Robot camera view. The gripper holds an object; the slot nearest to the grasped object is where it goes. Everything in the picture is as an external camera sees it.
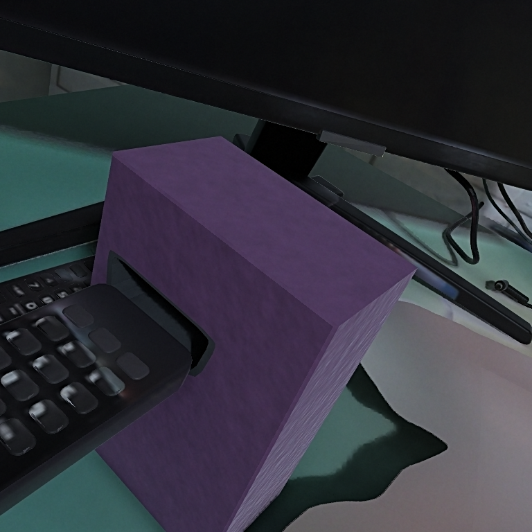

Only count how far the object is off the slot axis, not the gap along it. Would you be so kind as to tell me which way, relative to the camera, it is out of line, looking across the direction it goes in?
Away from the camera
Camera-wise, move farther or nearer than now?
Nearer
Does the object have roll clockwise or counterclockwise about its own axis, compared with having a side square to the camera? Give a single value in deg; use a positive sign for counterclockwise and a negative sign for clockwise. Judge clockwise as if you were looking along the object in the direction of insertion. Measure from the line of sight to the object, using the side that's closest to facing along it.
33
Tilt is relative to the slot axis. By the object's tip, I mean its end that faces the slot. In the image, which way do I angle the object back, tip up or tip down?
Tip down
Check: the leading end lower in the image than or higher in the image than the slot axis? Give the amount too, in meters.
lower, 0.0045 m
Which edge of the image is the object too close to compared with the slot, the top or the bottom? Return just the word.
bottom
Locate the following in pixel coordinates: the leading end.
[148, 332]
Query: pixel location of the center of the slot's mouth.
[154, 315]
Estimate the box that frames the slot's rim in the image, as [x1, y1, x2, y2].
[111, 258, 208, 369]
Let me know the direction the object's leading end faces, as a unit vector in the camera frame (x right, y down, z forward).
[0.60, -0.33, 0.73]
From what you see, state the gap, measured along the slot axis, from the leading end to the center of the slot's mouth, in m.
0.0024 m
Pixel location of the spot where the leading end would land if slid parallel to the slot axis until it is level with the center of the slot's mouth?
[153, 330]
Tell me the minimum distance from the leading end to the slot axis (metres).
0.0060 m
